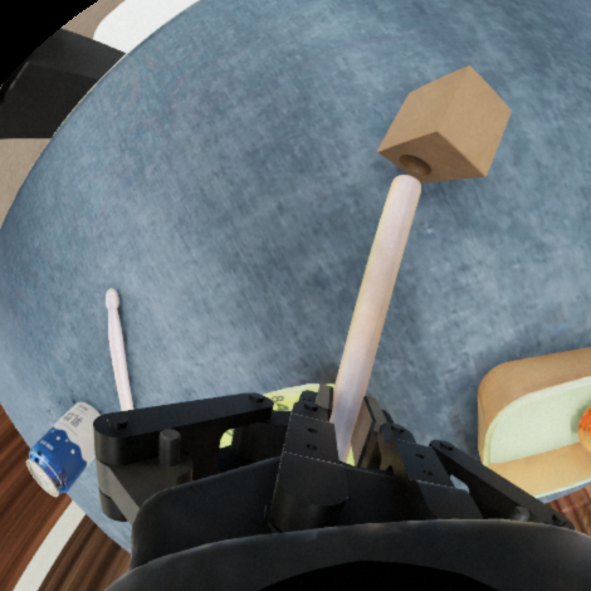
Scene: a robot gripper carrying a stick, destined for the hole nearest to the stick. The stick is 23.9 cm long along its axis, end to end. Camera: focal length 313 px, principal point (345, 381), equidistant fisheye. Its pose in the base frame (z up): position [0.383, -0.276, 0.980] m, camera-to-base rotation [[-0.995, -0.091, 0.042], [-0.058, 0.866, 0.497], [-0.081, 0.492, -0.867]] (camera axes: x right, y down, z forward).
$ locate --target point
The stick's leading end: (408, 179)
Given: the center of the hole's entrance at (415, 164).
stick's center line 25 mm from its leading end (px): (397, 220)
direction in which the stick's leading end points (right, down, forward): [0.27, -0.95, -0.14]
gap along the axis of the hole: 8 mm
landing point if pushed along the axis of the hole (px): (414, 167)
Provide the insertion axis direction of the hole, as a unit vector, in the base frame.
[-0.33, -0.90, -0.27]
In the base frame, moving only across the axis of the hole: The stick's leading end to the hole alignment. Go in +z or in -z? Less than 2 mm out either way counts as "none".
+z
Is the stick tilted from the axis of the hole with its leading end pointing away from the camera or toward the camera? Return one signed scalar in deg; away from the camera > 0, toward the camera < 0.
+6
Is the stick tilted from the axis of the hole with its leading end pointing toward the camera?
no
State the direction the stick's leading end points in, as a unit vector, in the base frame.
[-0.19, -0.91, -0.37]
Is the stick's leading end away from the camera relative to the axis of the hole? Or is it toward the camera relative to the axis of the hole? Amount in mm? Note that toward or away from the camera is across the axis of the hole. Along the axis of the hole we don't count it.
3 mm away
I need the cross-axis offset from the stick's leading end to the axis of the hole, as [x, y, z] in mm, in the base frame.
[0.0, -0.9, 3.2]
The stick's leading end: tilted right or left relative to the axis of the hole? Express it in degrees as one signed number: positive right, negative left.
-8
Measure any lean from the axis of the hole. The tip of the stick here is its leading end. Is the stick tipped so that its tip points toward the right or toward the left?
Its tip points toward the left.
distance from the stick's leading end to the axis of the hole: 3 mm
